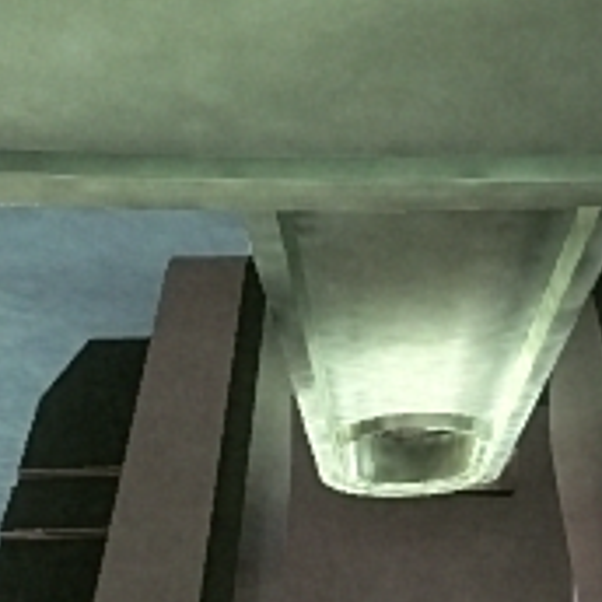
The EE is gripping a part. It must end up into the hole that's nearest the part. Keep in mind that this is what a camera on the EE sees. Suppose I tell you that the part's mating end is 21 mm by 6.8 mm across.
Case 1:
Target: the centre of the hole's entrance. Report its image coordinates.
[434, 462]

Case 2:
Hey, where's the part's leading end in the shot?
[409, 468]

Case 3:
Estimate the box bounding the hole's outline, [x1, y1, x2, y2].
[348, 429, 519, 497]

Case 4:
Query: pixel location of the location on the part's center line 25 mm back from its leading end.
[415, 412]

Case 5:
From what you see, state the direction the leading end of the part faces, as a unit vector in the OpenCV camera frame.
[-0.12, 0.43, 0.90]

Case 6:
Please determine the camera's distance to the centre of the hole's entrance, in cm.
14.6 cm

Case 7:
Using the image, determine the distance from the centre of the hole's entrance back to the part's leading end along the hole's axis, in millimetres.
12.6

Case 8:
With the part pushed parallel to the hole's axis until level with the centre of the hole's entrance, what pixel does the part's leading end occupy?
[428, 489]

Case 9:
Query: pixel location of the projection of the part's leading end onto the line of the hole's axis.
[416, 439]

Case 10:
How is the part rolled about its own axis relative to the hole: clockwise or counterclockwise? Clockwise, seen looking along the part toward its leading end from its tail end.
Counterclockwise

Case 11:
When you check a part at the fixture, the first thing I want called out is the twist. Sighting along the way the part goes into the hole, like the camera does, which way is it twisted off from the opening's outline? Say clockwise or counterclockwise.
counterclockwise

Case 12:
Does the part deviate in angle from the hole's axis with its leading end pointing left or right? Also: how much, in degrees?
12° left

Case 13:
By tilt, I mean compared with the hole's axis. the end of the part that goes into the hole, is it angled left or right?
left

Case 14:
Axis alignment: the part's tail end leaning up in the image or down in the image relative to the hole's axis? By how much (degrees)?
1° up

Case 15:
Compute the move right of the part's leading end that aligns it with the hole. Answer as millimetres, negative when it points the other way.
+0.6

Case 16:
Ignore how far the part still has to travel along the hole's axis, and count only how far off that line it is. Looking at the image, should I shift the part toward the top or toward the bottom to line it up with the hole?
Shift it toward the top of the image.

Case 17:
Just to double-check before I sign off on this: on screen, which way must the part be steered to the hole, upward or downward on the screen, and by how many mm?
Upward, 3.5 mm
